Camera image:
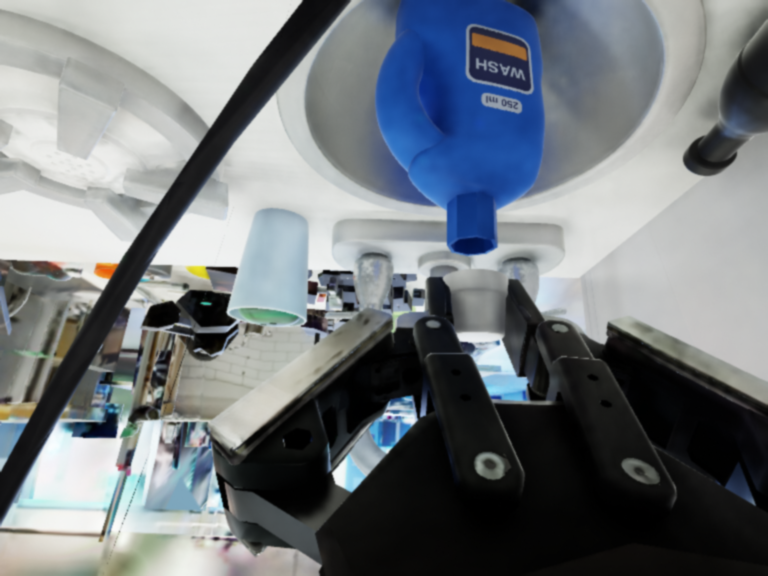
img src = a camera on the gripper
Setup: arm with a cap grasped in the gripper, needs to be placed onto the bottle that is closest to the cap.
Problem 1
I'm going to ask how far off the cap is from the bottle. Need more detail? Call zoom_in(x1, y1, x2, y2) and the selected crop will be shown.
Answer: zoom_in(370, 230, 520, 380)
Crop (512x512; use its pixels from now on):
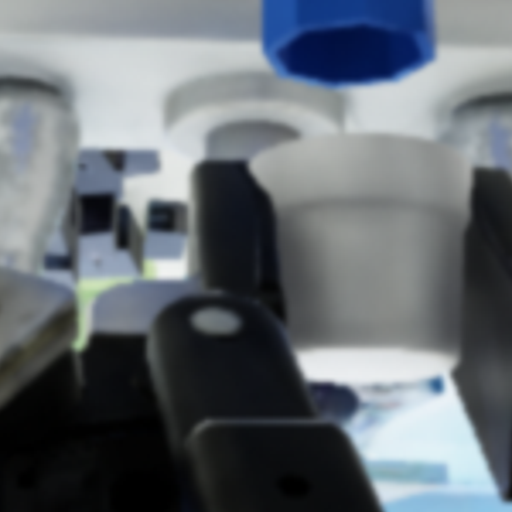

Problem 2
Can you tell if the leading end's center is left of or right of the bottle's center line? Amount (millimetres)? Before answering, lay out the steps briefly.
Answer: Leading end at x=356, y=170, bottle at x=348, y=56
Gap along the axis ≈ 13.6 mm
Pushed straight on, it lands at x=353, y=61
Its miss has a component of 5.2 px right
Scale that way ≈ 8.7 px/mm
Offset = 5.2 / 8.7 = 0.6 mm
Answer: right, 0.6 mm

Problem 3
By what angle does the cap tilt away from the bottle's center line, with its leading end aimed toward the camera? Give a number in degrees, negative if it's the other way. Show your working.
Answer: If it were straight, the cap would be seen about 70° from end-on
It's seen about 71° from end-on
Its rear end leans 71 - 70 = 1° away from the camera, so its leading end points toward the camera
Answer: 1

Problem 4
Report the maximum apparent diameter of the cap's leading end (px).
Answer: 226 px

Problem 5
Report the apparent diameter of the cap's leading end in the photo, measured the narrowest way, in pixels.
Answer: 73 px

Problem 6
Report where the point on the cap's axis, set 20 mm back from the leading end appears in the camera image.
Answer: x=359, y=340

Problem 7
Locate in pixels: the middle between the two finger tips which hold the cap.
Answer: x=344, y=234

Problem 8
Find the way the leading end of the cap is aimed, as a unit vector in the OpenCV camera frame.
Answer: [0.05, -0.95, 0.31]

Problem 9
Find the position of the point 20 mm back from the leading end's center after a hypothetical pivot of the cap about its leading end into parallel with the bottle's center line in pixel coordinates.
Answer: x=360, y=340

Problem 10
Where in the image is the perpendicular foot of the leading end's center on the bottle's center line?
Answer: x=350, y=165
